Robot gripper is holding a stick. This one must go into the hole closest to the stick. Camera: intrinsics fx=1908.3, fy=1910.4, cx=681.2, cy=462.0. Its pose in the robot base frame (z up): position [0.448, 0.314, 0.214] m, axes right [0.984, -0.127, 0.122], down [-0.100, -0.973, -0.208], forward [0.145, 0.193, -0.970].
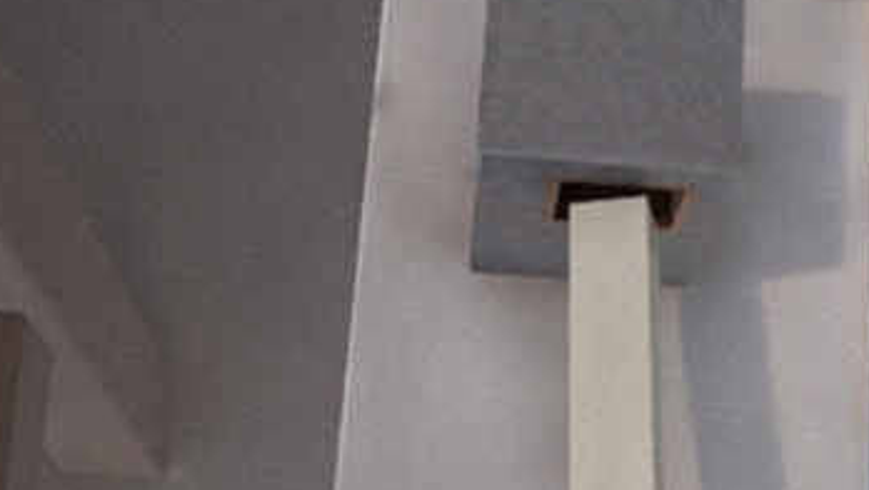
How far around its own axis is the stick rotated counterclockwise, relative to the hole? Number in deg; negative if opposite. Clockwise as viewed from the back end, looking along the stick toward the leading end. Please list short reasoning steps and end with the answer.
Across its leading end, its midline runs from [576, 222] to [652, 214]
Matched to the hole, that would run from [575, 216] to [652, 220]
So it's rolled about 16° counterclockwise
Answer: 16

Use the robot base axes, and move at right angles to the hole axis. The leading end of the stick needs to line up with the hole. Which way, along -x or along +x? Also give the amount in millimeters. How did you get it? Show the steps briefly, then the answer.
Move right ≈ 0.3 mm, along [0.98, -0.16, 0.07]
Move to the far side ≈ 5.1 mm, along [0.07, -0.01, -1.00]
x: 0.3 × 0.98 + 5.1 × 0.07 = 0.7 mm
Answer: +x, 0.7 mm

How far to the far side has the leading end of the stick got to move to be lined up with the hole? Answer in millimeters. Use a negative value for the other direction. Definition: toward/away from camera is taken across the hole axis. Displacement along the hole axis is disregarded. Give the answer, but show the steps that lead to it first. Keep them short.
Leading end at [614, 218], hole at [617, 205]
Gap along the axis ≈ 3.3 mm
Pushed straight in, it lands at [615, 188]
Its miss has a component of 17.0 px to the near side
Scale that way ≈ 3.3 px/mm
Offset = 17.0 / 3.3 = 5.2 mm
Answer: 5.2

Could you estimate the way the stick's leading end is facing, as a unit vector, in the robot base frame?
[0.13, 0.96, -0.25]

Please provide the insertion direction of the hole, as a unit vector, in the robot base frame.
[0.16, 0.99, 0.00]

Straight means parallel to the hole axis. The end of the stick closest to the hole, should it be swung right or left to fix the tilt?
It should be swung right.

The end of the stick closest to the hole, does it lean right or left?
It leans left.

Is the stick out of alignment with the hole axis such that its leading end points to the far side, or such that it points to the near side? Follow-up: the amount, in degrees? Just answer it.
Far side, 14°

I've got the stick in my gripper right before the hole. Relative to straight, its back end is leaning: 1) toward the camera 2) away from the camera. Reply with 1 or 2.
1

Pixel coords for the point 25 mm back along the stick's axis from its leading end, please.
[617, 433]

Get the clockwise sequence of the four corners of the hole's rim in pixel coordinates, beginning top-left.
[560, 180], [685, 190], [671, 228], [552, 219]

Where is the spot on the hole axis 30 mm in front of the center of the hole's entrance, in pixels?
[605, 480]

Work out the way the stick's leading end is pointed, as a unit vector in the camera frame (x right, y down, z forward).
[-0.03, -0.90, 0.44]

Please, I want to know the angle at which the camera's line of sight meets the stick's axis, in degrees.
56°
